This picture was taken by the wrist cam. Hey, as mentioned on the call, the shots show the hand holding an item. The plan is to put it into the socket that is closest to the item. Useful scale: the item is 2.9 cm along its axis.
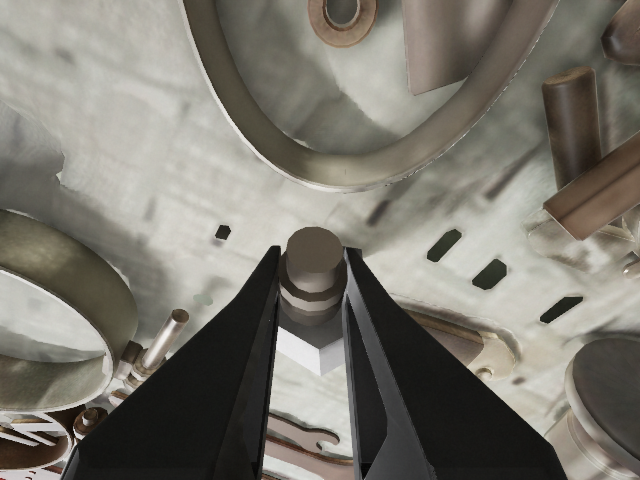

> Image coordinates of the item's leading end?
[310, 296]
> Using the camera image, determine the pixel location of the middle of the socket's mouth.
[320, 296]
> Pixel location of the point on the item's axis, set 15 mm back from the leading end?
[313, 274]
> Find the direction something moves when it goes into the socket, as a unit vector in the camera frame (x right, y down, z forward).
[0.02, 0.66, 0.75]
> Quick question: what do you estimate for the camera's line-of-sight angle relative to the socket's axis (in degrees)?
32
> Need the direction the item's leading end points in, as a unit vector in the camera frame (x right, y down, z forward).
[-0.07, 0.59, 0.81]
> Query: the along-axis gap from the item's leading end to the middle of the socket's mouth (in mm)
4.0
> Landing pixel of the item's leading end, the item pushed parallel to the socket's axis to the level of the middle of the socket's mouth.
[311, 302]
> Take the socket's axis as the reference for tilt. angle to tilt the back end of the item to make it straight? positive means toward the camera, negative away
-6°
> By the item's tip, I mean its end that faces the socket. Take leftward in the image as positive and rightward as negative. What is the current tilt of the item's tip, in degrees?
5°
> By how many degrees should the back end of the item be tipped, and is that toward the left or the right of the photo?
5°, toward the left.
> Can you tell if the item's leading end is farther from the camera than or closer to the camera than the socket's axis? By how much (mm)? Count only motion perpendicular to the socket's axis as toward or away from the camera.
2.2 mm closer
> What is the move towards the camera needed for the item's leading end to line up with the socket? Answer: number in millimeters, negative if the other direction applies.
-2.2
